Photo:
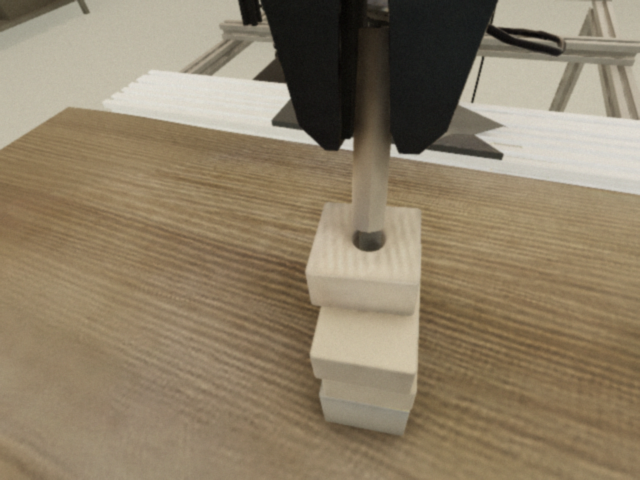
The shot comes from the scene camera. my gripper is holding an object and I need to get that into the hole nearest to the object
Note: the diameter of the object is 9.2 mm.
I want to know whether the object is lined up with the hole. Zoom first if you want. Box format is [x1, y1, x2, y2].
[270, 140, 440, 310]
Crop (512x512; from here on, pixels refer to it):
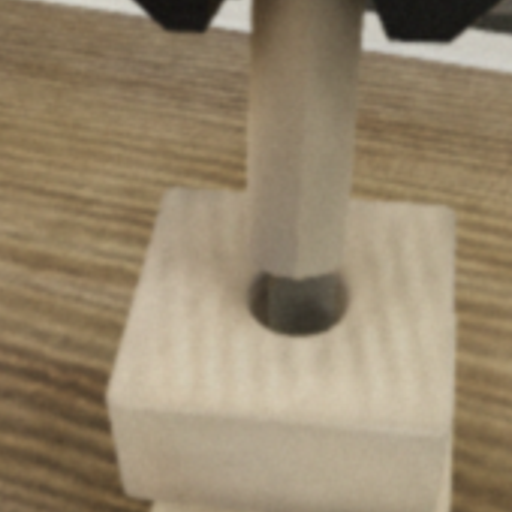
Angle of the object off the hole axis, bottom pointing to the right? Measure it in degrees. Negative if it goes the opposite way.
-1.7
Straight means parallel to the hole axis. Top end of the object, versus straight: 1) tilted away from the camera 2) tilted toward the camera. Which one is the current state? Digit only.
1
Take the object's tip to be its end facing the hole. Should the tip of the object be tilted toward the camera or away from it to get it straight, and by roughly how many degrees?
Away from the camera, 18.1°
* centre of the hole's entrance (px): (298, 295)
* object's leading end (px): (294, 256)
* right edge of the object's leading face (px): (345, 258)
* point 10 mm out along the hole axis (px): (299, 219)
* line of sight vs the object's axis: 62.6°
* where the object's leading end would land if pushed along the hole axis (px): (294, 296)
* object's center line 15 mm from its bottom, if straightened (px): (296, 128)
